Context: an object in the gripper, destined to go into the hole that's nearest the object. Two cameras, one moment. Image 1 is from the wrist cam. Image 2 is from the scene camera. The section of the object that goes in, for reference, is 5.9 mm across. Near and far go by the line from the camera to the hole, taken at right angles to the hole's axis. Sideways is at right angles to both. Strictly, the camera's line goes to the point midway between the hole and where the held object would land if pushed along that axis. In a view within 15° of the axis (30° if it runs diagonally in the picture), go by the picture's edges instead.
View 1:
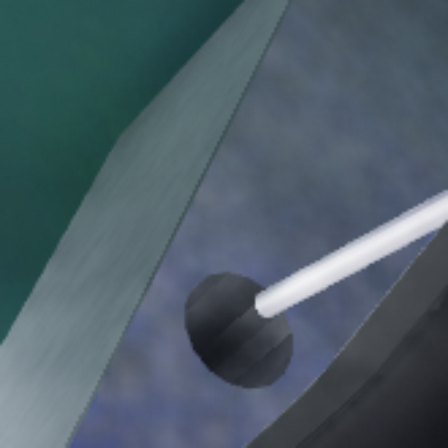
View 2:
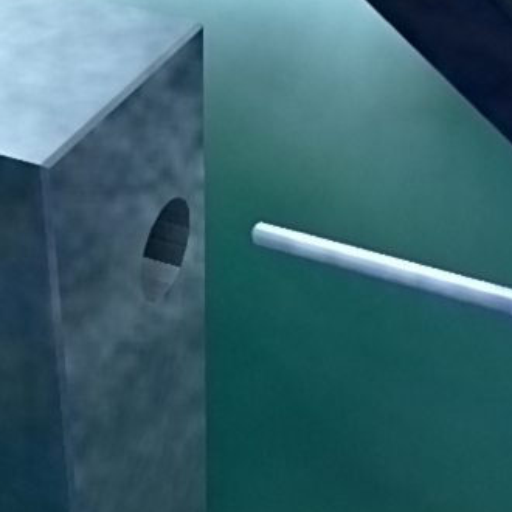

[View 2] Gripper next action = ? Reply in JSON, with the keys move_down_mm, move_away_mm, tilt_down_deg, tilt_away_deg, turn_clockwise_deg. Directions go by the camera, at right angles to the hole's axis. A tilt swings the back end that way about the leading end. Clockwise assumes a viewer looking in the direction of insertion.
{"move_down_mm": 4.3, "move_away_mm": 1.4, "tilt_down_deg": -1, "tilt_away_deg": 8, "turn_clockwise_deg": 0}

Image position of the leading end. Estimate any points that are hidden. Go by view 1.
[263, 306]

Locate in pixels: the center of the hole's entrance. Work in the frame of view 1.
[239, 329]

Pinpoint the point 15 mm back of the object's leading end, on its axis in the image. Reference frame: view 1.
[363, 251]

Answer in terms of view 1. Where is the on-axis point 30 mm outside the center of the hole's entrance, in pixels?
[415, 177]

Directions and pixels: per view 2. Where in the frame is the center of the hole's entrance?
[166, 249]

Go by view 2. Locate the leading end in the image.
[255, 232]

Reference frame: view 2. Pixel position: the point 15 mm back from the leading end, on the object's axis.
[383, 267]

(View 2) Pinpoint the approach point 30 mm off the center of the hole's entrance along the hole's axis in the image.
[430, 323]

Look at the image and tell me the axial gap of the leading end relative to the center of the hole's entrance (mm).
10

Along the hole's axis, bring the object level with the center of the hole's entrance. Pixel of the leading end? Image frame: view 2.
[172, 210]

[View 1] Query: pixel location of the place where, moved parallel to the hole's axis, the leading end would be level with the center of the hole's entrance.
[209, 352]
